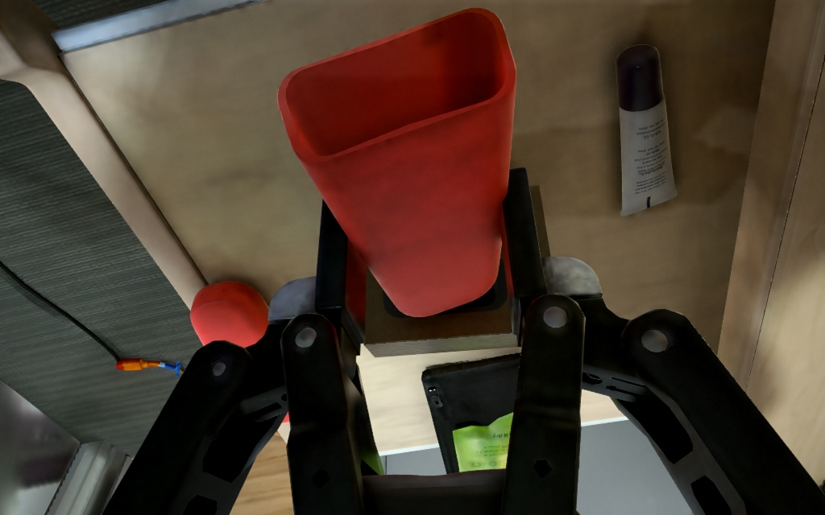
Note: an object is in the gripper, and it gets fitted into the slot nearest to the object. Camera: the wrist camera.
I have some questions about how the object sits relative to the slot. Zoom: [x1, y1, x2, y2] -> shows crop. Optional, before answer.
[250, 60, 640, 450]
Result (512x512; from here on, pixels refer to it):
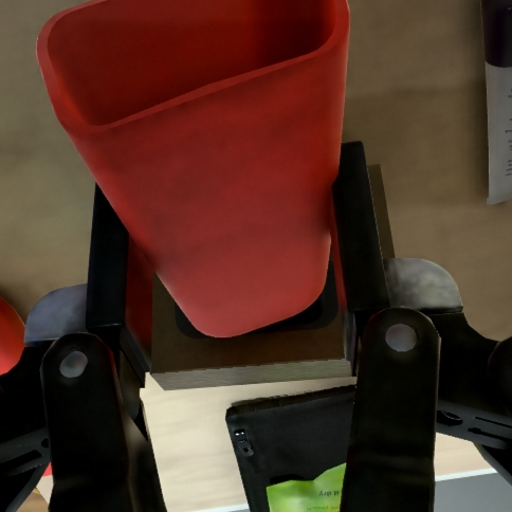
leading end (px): (258, 303)
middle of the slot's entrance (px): (256, 296)
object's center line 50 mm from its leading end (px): (238, 223)
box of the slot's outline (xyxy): [188, 263, 324, 330]
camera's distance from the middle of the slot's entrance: 19.9 cm
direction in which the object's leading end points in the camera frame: [0.14, 0.40, 0.91]
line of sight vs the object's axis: 21°
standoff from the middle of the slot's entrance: 4.5 mm
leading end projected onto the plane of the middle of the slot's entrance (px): (258, 308)
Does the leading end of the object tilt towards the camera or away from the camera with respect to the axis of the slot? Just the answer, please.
towards
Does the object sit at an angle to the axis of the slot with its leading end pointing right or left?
right
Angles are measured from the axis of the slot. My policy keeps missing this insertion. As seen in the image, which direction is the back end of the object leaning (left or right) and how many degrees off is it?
Left, 2 degrees
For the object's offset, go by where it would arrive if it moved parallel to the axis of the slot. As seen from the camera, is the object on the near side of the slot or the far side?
near
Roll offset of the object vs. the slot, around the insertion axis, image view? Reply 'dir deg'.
ccw 15
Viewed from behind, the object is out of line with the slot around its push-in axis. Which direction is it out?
Counterclockwise
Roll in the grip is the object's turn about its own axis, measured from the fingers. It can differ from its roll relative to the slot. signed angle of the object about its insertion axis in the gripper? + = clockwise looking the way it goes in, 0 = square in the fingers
-16°
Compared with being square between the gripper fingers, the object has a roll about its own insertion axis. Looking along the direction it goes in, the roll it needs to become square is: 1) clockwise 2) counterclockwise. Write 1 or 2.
1
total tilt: 4°
